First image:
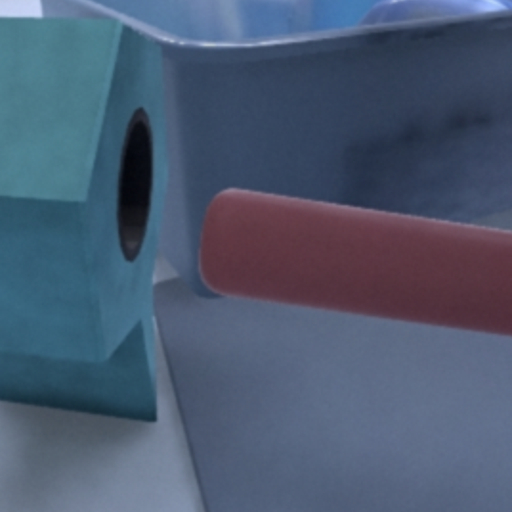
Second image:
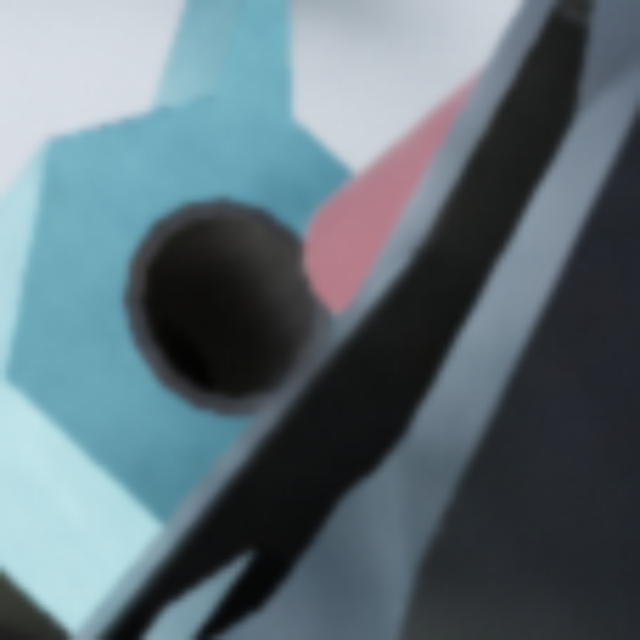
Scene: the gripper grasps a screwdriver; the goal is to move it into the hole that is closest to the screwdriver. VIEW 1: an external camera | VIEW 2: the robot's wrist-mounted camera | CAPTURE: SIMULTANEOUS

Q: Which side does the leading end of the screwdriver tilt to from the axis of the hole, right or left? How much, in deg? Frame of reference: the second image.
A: left, 2.9 degrees
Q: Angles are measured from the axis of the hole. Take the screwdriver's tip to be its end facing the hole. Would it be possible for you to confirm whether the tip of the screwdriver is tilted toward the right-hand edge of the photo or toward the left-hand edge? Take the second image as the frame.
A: It is tilted toward the left-hand edge.
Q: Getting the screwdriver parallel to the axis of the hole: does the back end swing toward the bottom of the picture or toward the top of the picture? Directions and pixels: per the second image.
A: down
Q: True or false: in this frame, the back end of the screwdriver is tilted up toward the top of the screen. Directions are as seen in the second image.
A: True
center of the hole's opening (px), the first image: (137, 184)
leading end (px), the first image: (204, 237)
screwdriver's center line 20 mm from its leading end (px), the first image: (390, 266)
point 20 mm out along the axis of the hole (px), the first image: (302, 195)
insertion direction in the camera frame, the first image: [-0.98, -0.05, 0.21]
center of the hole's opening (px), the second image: (229, 304)
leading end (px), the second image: (354, 270)
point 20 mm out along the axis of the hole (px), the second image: (320, 216)
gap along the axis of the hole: 9.3 mm
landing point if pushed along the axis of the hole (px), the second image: (311, 309)
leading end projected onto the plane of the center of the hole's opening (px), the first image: (123, 231)
